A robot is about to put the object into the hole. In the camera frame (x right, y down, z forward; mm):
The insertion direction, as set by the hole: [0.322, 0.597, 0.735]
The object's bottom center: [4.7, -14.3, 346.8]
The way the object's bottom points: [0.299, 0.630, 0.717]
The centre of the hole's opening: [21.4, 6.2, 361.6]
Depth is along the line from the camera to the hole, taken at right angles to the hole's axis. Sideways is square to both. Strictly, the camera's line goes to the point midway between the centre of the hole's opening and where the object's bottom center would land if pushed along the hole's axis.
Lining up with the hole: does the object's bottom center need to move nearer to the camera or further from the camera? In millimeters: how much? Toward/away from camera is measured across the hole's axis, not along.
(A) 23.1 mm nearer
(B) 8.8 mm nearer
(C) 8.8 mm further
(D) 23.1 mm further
B
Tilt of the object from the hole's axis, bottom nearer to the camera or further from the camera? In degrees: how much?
nearer, 2°
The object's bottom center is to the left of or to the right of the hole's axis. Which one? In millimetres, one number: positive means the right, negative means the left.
-5.5
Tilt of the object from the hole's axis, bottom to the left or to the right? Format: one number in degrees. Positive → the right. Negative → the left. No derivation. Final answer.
-2
